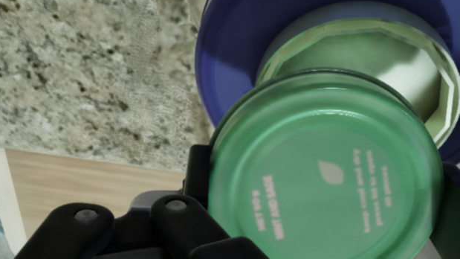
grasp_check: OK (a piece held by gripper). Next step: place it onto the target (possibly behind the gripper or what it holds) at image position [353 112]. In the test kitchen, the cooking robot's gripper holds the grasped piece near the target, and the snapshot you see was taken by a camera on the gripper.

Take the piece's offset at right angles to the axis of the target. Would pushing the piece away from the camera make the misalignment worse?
Yes

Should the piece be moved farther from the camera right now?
No

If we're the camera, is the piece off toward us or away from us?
away from us

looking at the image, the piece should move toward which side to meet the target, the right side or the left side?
the right side

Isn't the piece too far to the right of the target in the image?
No

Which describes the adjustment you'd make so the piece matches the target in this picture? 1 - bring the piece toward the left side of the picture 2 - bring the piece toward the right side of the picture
2

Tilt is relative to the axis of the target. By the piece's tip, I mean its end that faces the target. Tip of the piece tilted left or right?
Left

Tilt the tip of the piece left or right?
Right

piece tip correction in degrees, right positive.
9

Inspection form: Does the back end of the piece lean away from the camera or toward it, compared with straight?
The back end leans 18° toward the camera.
